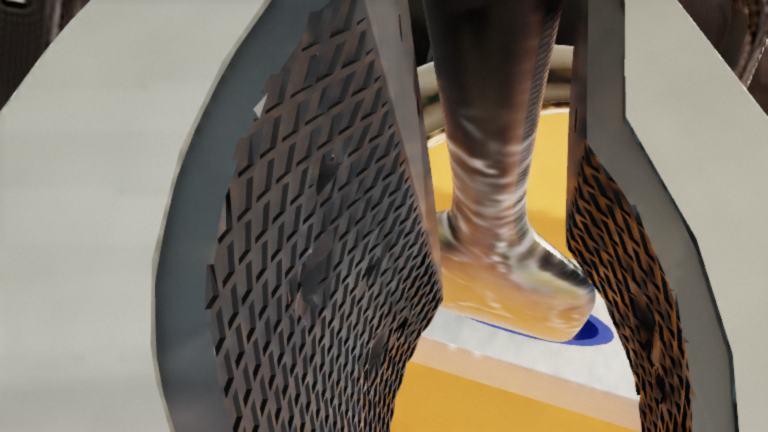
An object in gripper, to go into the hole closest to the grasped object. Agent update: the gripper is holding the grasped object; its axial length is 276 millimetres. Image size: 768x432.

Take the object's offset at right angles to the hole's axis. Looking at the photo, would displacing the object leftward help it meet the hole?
No
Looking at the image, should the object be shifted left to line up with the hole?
No
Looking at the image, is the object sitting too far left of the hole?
Yes
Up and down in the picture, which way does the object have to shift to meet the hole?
Up
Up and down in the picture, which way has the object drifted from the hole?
Down
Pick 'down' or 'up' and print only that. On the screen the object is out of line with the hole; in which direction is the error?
down
